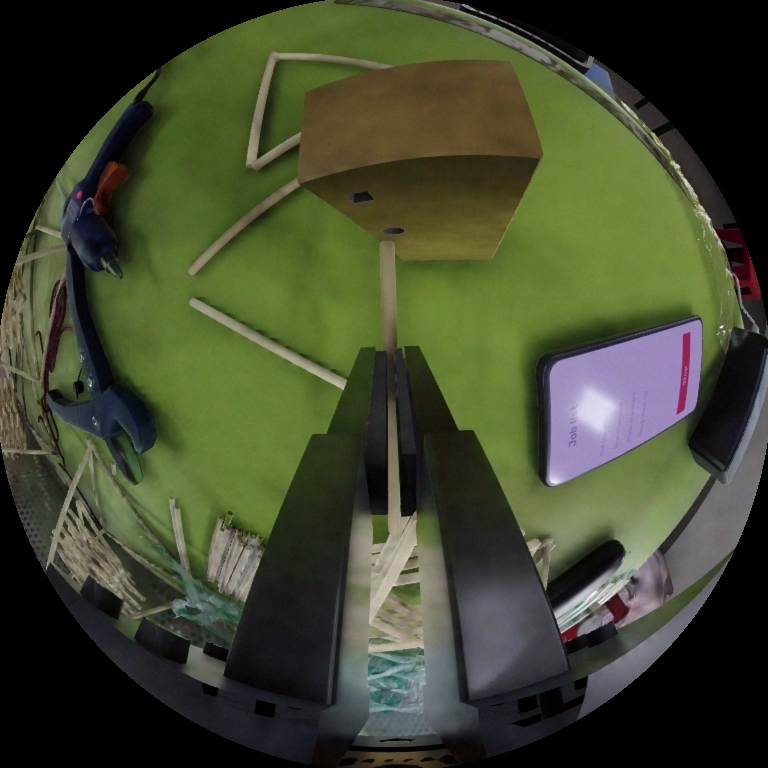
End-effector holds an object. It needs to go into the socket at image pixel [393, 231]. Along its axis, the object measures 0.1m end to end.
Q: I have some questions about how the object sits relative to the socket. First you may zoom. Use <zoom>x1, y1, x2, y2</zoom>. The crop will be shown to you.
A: <zoom>310, 150, 490, 330</zoom>
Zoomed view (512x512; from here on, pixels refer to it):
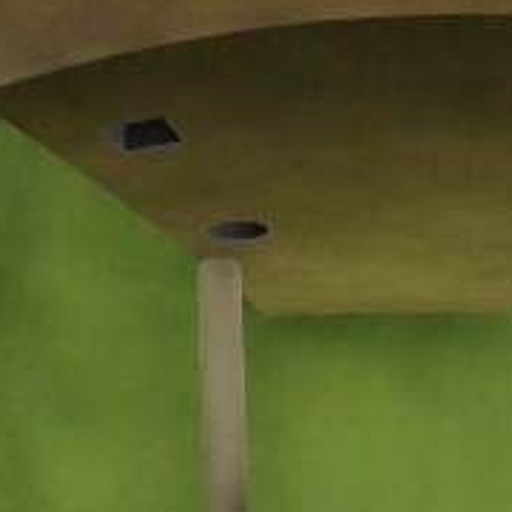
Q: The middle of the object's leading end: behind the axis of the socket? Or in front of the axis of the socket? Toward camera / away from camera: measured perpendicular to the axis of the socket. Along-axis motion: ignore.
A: behind
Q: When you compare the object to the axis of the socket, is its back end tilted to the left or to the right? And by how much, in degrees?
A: 0.2° left
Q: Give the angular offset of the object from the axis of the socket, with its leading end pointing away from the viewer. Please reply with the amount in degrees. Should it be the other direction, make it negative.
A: 1.3
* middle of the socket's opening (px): [236, 230]
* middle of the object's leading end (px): [218, 261]
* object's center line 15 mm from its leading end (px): [223, 405]
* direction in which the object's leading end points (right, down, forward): [-0.03, -0.97, -0.23]
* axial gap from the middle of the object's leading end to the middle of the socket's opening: 0.02 cm
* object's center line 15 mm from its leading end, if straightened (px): [223, 405]
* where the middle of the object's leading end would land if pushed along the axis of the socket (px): [218, 259]
